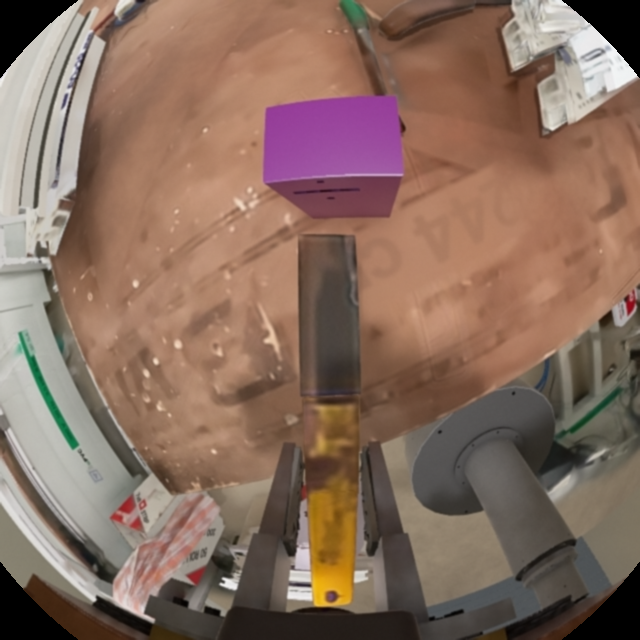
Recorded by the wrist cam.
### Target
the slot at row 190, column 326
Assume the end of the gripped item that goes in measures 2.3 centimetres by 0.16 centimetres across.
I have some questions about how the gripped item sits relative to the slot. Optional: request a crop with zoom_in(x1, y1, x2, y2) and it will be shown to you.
zoom_in(120, 110, 480, 470)
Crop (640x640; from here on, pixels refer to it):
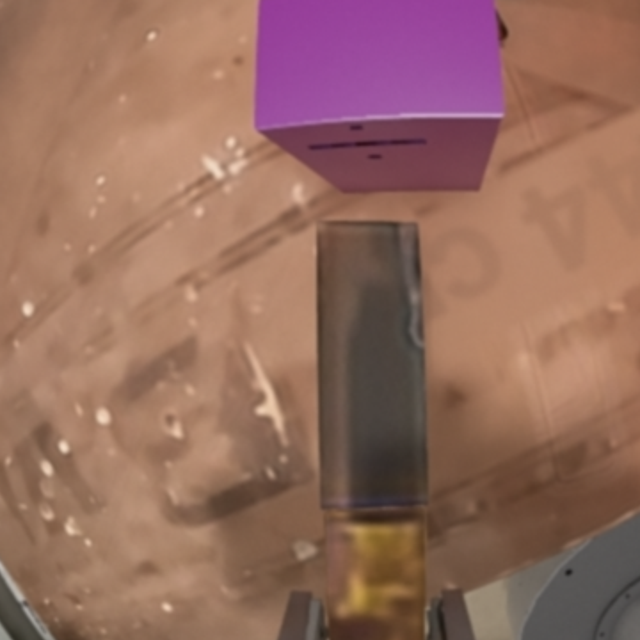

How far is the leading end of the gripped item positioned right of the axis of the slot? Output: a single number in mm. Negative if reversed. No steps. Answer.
0.0

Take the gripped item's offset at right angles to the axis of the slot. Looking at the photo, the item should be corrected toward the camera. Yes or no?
Yes

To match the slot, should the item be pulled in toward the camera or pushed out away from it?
Pulled in

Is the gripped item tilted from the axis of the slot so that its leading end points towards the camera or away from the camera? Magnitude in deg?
away, 16.0°

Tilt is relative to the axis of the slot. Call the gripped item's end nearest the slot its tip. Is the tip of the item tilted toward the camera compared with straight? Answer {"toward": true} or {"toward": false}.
{"toward": false}

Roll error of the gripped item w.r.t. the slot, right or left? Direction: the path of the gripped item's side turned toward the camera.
right
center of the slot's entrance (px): (366, 143)
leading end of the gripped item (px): (367, 221)
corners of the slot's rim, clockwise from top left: (306, 145), (425, 139), (426, 143), (311, 149)
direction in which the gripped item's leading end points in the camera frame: [-0.02, -1.00, 0.09]
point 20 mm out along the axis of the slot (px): (367, 236)
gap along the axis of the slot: 16.0 mm
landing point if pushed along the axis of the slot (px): (366, 153)
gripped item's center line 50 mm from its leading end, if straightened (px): (369, 436)
